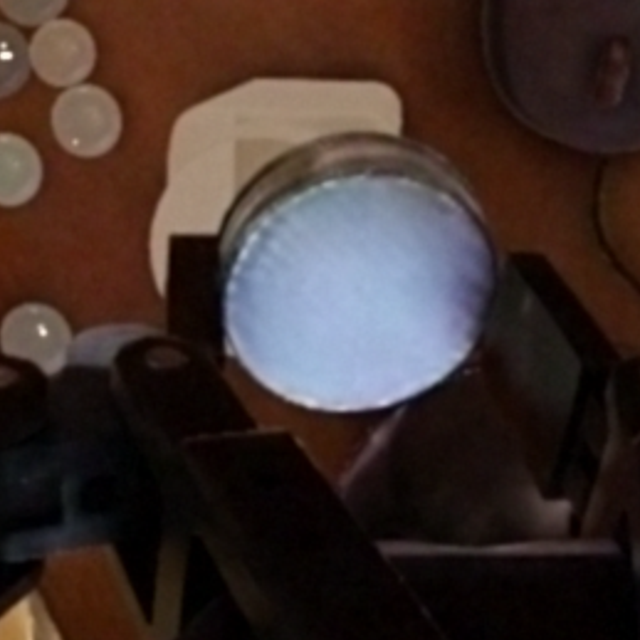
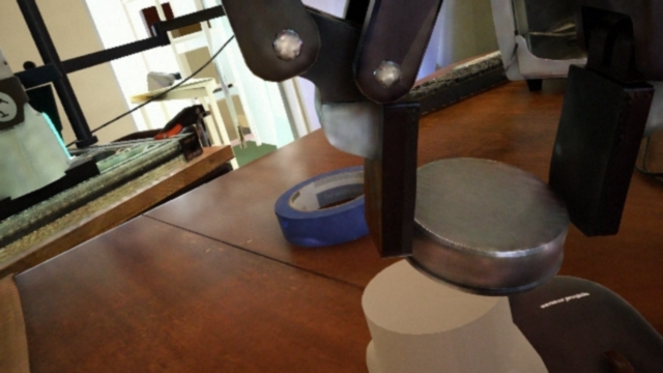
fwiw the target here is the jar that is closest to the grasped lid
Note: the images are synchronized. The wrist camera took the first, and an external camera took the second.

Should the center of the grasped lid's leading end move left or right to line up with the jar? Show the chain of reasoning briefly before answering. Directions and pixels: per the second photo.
Leading end at x=475, y=236, jar at x=430, y=287
Gap along the axis ≈ 8.9 mm
Pushed straight on, it lands at x=480, y=265
Its miss has a component of 54.2 px right
Scale that way ≈ 3.82 px/mm
Offset = 54.2 / 3.82 = 14.2 mm
Answer: left
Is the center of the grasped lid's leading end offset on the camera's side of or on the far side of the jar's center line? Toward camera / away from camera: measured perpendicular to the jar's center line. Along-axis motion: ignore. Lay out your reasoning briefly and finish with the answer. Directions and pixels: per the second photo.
The second photo: leading end at x=475, y=236, jar at x=430, y=287
The first photo: leading end at x=350, y=259, jar at x=259, y=251
Let g be the gap along the axis, d the offset away from the second photo's camera, and s the offset to the right in the second photo
s ≈ 14.2 mm
In the second photo it looks 10.5 mm out along the axis: 0.84 g + 0.53 d - 0.03 s = 10.5
In the first photo it looks -5.8 mm out along the axis: 0.27 g - 0.95 d - 0.15 s = -5.8
Solving: g = 9.0 mm, d = 6.4 mm
Answer: far side
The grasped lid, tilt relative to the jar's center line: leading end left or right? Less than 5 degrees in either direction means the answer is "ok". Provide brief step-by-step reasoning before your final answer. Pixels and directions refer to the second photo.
Leading end at x=475, y=236
10 mm back along its center line: x=481, y=205
If it were straight, that would be at x=468, y=202
The difference has a component of 11.5 px right
At about 4.02 px/mm, that's 11.5 / 4.02 = 2.9 mm
Its rear end leans asin(2.9 / 10) = 17° that way, so its leading end points left
Answer: left
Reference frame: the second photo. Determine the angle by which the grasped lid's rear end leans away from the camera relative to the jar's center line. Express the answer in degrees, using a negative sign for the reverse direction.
-12
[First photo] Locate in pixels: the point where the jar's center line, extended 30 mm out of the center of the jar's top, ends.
x=231, y=302
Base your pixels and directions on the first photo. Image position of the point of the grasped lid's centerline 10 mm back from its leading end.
x=360, y=294
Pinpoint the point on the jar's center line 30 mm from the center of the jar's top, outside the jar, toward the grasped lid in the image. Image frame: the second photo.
x=405, y=184
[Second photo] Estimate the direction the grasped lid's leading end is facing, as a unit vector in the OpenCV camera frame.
[-0.01, 0.83, 0.55]
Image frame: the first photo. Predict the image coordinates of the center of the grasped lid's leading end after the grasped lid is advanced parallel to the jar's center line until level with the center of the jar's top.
x=353, y=246
